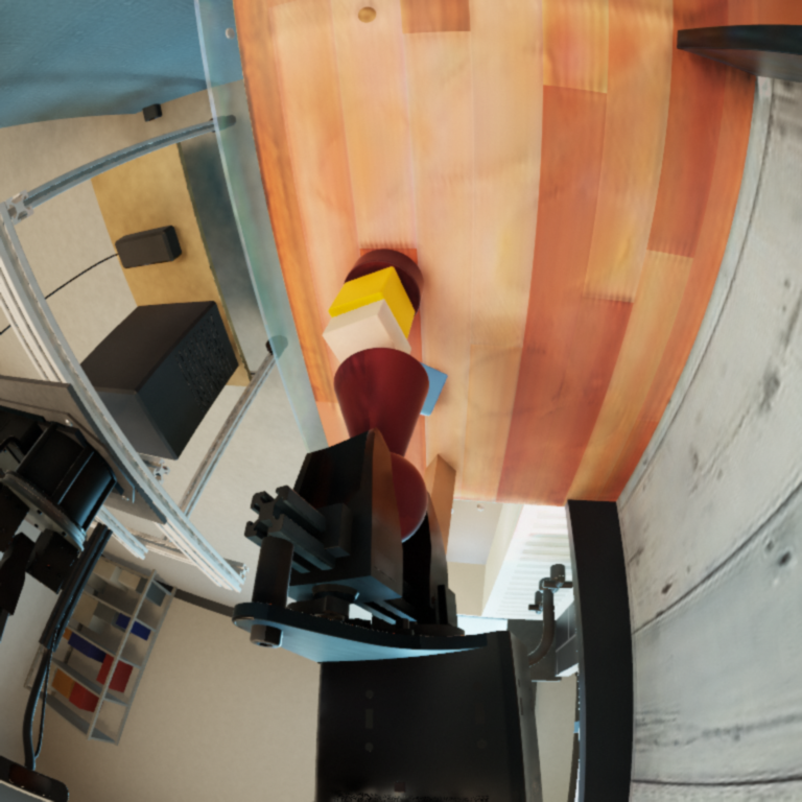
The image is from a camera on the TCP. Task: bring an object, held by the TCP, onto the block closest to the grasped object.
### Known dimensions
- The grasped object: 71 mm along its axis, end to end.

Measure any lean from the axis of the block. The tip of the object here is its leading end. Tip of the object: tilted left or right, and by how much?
Left by 10.7°
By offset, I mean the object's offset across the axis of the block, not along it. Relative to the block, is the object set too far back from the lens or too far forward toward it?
Too far back from the lens, 3 mm.
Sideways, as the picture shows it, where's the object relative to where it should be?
Too far right
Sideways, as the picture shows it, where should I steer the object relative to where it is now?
Further left
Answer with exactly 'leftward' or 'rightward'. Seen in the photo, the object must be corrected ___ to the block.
leftward
